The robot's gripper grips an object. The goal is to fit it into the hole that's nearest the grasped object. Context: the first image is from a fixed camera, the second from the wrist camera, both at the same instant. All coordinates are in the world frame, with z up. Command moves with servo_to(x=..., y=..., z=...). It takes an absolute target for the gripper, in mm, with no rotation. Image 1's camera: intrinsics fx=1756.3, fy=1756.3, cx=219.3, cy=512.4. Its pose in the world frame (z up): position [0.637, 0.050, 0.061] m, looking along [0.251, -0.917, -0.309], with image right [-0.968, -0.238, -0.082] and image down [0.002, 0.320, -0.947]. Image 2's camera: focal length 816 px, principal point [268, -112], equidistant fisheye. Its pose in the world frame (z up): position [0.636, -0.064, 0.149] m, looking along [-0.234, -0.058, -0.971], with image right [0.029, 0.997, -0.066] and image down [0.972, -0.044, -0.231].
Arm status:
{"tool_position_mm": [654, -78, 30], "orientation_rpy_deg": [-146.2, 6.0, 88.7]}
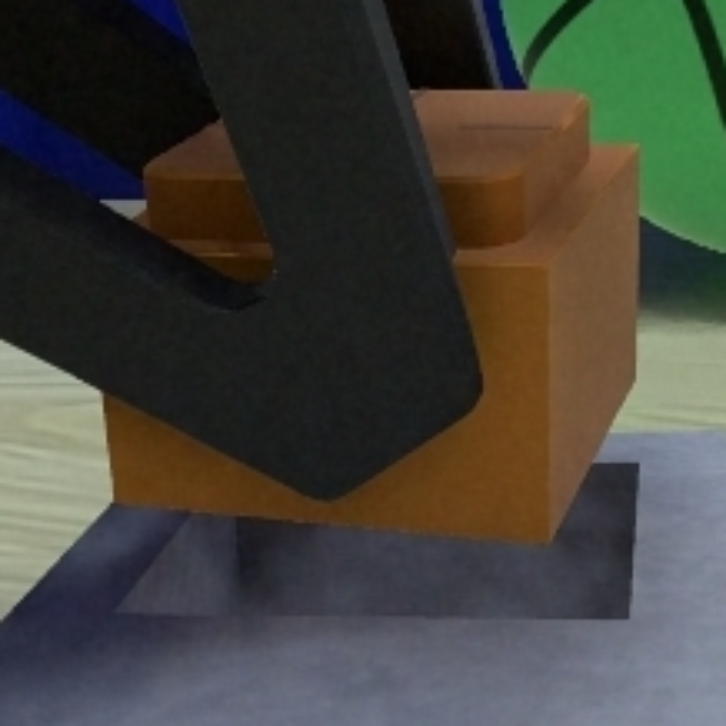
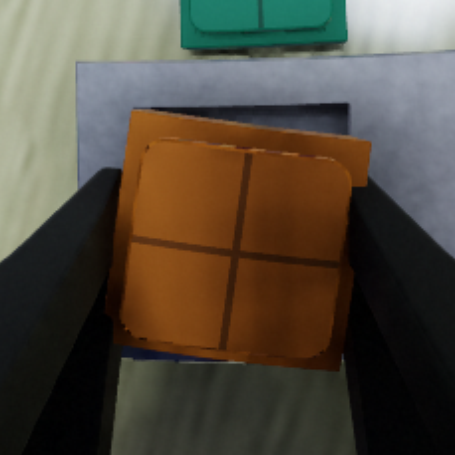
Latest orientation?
[-146.2, 6.0, 88.7]
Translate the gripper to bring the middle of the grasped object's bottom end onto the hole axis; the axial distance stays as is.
servo_to(x=654, y=-78, z=30)
